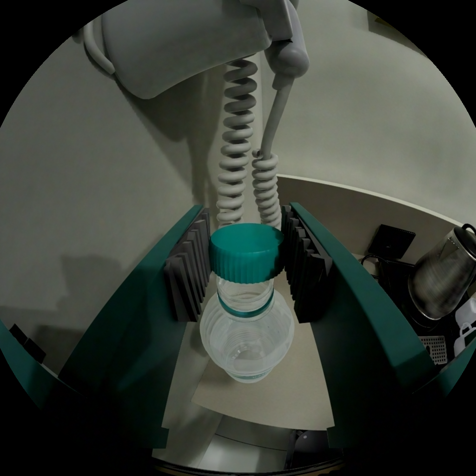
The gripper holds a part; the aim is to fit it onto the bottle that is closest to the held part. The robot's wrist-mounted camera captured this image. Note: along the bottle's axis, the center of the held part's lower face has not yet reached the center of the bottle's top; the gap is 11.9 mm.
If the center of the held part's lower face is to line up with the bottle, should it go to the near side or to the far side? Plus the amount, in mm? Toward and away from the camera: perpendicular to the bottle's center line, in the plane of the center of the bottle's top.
0 mm
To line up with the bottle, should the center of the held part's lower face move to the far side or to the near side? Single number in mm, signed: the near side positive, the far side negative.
0
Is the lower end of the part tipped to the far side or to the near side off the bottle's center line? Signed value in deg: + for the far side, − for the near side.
-18
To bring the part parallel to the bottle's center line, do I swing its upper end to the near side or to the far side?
Near side
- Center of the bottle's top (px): (244, 276)
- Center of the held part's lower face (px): (247, 260)
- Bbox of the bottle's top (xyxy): [216, 255, 273, 302]
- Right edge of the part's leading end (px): (284, 259)
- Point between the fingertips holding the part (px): (246, 229)
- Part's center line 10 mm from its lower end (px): (247, 239)
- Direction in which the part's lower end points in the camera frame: [0.04, 0.91, 0.41]
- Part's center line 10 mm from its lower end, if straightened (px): (247, 243)
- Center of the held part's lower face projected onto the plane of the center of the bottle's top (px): (248, 277)
